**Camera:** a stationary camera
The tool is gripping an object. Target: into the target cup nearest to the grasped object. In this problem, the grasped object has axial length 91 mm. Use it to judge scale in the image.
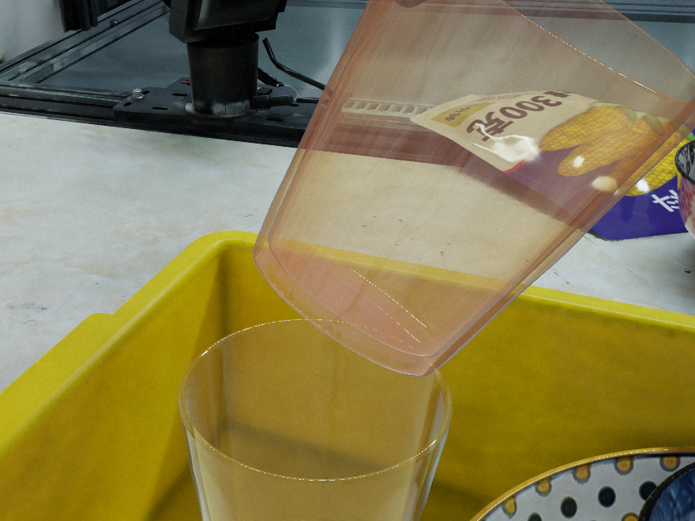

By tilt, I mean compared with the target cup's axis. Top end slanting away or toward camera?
away

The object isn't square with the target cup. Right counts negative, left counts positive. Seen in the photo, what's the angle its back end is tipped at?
-31°

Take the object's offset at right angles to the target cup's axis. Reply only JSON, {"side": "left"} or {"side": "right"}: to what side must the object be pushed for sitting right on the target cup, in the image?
{"side": "left"}

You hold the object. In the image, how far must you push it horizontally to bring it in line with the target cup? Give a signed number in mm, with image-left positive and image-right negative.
+7.3 mm

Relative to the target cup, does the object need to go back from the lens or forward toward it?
Back from the lens, 1.4 mm.
